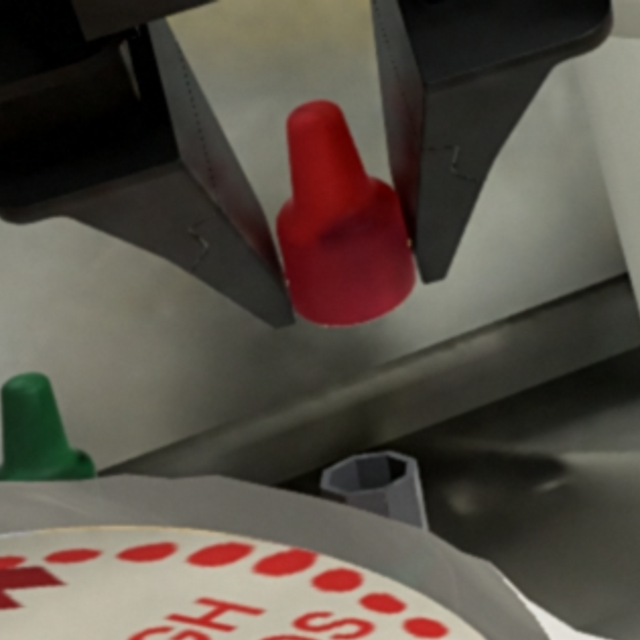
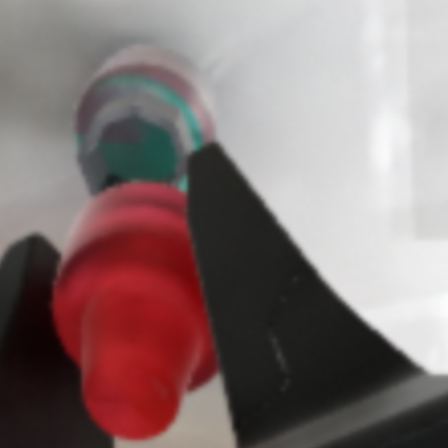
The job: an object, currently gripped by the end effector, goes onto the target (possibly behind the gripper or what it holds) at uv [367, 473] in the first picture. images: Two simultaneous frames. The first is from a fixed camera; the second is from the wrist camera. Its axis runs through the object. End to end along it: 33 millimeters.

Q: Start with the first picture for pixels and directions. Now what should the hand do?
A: Tilt the object's tail end 5 deg to the right and 8 deg away from the viewer, pivoting on its leading end. Move the object 3 mm to the left and 7 mm away from the viewer. Then push it straight on.
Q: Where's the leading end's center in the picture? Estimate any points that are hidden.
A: (356, 294)
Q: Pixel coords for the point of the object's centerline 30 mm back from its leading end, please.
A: (310, 132)
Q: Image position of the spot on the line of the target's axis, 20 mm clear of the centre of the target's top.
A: (348, 364)
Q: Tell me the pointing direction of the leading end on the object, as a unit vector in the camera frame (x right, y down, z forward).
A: [0.26, 0.79, 0.56]
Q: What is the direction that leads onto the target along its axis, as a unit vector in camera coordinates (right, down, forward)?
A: [0.18, 0.87, 0.45]
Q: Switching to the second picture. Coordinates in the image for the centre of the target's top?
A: (132, 161)
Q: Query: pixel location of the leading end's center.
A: (154, 259)
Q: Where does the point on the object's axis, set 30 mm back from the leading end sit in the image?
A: (123, 389)
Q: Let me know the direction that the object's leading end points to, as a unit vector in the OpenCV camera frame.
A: [0.10, -0.36, 0.93]
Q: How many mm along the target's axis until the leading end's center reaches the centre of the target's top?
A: 35 mm
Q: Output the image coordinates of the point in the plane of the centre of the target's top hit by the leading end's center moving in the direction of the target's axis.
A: (174, 192)
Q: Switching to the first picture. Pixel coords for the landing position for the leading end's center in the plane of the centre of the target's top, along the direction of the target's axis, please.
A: (390, 487)
